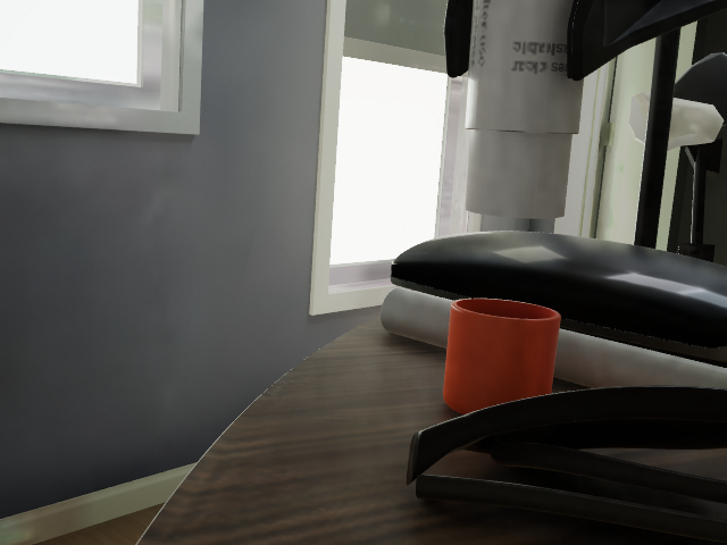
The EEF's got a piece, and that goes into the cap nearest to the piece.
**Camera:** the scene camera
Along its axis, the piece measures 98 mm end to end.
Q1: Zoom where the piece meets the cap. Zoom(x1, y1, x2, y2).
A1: zoom(250, 0, 680, 430)
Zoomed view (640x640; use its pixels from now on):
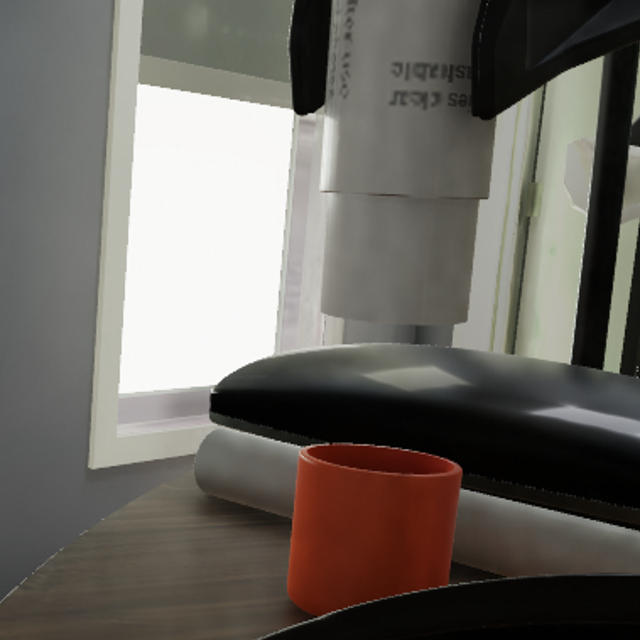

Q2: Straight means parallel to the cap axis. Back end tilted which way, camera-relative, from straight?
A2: Toward the camera.

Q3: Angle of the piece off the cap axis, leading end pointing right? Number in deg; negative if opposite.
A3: 1

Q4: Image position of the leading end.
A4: (393, 315)

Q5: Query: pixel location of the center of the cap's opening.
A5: (379, 458)

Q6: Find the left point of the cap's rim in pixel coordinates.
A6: (306, 450)

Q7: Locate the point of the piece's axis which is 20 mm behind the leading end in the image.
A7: (403, 189)

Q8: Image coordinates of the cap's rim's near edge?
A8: (378, 472)

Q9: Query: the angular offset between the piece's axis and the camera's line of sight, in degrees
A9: 84

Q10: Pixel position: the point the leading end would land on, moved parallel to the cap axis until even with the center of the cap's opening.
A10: (377, 458)

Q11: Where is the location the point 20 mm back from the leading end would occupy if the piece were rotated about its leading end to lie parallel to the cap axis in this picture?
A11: (406, 190)
